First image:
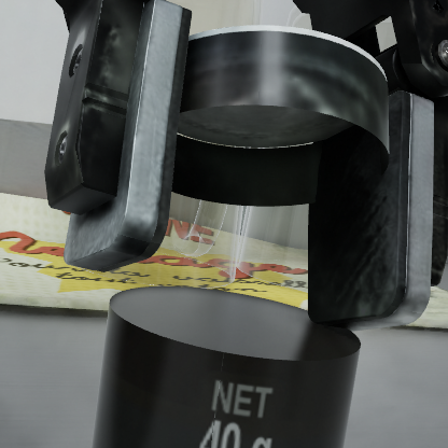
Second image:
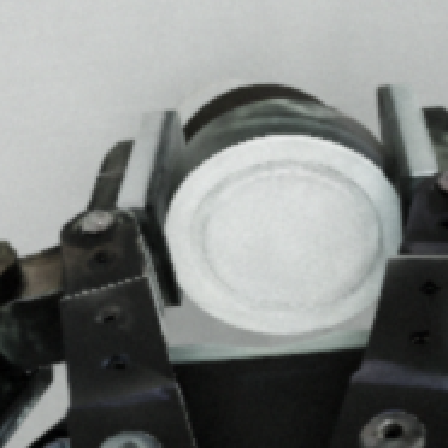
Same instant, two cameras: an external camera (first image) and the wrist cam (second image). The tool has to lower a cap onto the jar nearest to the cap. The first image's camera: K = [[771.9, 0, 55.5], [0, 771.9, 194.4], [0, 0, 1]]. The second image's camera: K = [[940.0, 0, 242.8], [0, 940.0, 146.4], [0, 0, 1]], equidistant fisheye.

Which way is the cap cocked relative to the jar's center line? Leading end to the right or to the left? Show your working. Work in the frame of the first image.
Leading end at (252, 162)
10 mm back along its center line: (254, 107)
If it were straight, that would be at (261, 100)
The difference has a component of 5.5 px to the left
At about 6.35 px/mm, that's 5.5 / 6.35 = 0.9 mm
Its back end leans asin(0.9 / 10) = 5° that way, so its leading end points to the right
So: right
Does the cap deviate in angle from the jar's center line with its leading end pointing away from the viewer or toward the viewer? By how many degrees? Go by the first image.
toward, 26 degrees
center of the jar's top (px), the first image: (230, 317)
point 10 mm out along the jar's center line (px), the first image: (239, 258)
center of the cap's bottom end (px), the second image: (283, 200)
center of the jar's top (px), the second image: (265, 182)
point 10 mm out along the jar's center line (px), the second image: (271, 189)
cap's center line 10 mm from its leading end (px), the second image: (285, 234)
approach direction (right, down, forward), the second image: [-0.09, -0.08, 0.99]
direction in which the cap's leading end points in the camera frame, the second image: [0.01, -0.51, 0.86]
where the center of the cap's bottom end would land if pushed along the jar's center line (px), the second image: (266, 183)
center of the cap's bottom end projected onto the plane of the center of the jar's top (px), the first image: (229, 317)
